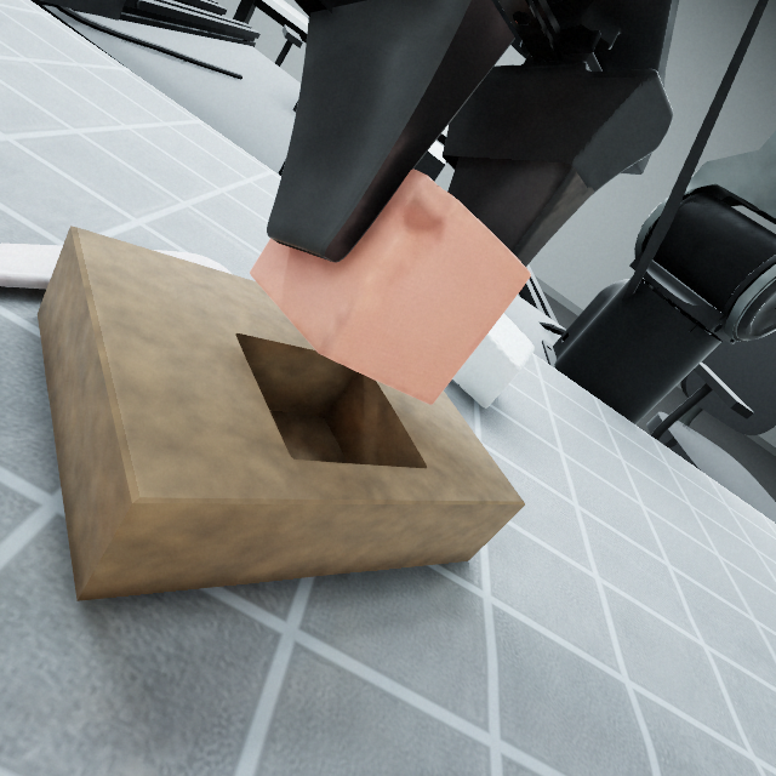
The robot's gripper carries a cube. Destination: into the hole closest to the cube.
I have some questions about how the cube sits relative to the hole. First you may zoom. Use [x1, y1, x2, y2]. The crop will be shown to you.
[70, 140, 440, 510]
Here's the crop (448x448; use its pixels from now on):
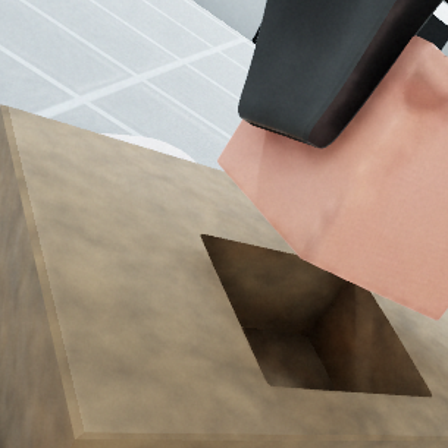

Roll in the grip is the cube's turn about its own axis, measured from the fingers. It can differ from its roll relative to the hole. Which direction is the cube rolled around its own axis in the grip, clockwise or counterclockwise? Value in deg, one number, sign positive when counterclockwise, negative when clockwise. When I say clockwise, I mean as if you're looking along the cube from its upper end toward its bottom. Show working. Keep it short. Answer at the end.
Across its bottom, its midline runs from [251, 204] to [392, 276]
Square in the fingers, that would run from [252, 205] to [391, 275]
So it's rolled about 1° clockwise
Answer: -1

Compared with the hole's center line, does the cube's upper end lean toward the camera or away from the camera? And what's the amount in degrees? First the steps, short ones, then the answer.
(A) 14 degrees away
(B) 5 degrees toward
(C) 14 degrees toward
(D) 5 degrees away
If it were straight, the cube would be seen about 66° from end-on
It's seen about 80° from end-on
Its upper end leans 80 - 66 = 14° away from the camera, so its bottom points toward the camera
Answer: A

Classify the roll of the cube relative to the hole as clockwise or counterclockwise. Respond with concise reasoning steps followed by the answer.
Across its bottom, its midline runs from [251, 204] to [392, 276]
Matched to the hole, that would run from [252, 206] to [390, 274]
So it's rolled about 2° clockwise
Answer: Clockwise

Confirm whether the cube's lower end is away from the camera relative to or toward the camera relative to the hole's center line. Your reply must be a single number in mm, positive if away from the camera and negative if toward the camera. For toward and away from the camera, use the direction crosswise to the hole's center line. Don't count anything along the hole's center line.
0.9

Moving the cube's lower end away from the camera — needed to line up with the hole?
No

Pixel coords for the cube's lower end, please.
[329, 244]

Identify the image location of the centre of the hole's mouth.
[319, 316]

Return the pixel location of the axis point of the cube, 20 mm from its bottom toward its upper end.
[394, 151]

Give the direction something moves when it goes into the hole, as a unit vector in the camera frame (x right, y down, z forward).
[-0.55, 0.72, 0.42]

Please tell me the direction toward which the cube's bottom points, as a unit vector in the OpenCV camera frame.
[-0.58, 0.79, 0.19]

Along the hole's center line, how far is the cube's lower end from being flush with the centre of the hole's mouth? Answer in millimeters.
12.7 mm

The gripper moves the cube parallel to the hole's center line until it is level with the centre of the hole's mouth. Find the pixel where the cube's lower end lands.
[294, 295]

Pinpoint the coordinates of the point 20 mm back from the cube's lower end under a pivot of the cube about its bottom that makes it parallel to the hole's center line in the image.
[390, 153]

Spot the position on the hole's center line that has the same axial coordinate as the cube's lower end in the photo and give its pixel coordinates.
[356, 265]
